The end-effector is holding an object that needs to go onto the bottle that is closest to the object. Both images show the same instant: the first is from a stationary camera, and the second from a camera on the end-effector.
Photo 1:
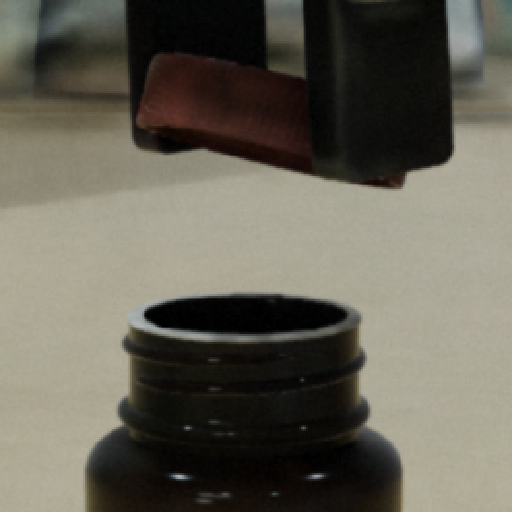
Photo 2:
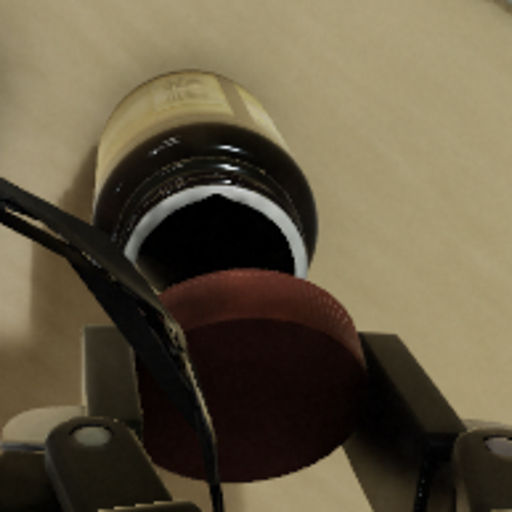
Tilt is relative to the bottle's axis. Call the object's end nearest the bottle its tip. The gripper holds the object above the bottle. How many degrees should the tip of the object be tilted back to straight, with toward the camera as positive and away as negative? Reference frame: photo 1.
-13.8°
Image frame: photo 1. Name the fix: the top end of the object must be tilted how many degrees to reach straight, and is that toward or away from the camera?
13.8 degrees toward the camera
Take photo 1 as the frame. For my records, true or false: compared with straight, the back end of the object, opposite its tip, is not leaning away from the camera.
False
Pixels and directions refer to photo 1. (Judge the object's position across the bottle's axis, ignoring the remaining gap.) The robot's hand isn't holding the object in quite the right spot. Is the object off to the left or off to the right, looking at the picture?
It's off to the right.
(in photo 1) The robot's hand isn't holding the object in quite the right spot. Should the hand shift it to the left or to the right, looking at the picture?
It should shift it to the left.
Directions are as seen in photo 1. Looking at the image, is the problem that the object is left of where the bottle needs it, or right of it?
It's right of it.
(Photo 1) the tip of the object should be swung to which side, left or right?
right
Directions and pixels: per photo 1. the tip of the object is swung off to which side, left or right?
left
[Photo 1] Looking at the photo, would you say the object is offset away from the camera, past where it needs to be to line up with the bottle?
Yes
